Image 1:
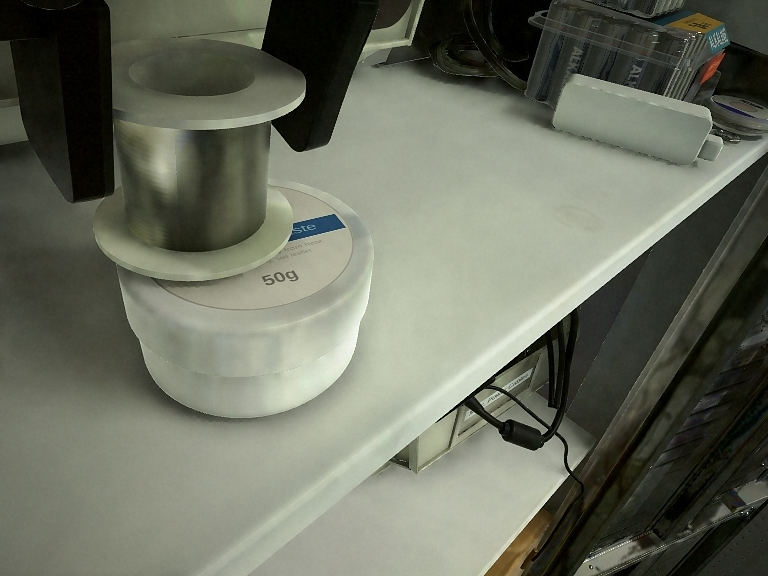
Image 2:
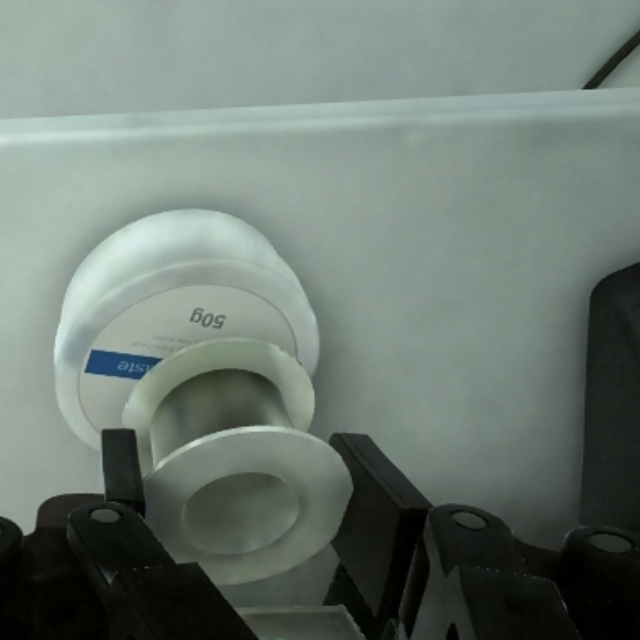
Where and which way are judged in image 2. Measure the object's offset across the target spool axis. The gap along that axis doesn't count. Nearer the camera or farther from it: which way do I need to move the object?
Nearer the camera.
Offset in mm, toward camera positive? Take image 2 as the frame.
-11.5 mm
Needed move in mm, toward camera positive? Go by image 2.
11.5 mm
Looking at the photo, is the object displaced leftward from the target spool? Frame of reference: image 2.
No
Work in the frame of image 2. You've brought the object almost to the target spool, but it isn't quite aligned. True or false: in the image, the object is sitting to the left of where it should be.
False
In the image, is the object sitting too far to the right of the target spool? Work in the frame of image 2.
Yes
